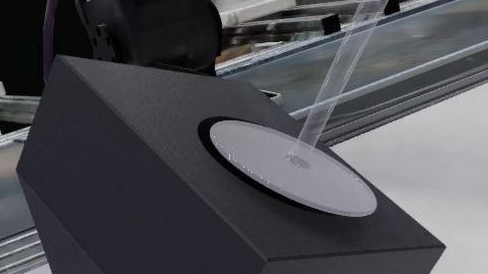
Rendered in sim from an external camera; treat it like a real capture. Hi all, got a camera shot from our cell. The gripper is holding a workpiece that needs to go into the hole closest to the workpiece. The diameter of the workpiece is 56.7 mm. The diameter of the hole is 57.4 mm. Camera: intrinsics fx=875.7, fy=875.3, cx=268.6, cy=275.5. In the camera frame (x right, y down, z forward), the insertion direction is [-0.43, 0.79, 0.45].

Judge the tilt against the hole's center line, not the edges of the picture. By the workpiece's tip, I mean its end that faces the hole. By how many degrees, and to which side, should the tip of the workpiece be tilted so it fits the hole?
2° to the left
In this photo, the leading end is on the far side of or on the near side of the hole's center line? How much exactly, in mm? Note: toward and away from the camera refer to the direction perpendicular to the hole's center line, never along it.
Near side, 7.9 mm
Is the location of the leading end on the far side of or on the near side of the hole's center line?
Near side
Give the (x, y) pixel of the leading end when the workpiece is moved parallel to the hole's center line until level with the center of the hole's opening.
[288, 178]
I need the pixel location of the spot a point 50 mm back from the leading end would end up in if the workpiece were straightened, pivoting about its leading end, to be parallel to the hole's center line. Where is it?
[370, 21]
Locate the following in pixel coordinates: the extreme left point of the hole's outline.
[200, 122]
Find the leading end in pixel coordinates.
[293, 168]
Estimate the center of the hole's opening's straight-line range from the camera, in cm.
28.3 cm
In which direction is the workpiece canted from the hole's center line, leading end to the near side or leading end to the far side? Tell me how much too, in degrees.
Near side, 3°
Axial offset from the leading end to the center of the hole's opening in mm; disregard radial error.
3.4 mm
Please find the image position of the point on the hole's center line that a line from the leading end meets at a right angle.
[284, 154]
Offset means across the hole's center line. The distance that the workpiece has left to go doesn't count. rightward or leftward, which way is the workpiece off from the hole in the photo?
rightward
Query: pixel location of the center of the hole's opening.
[280, 163]
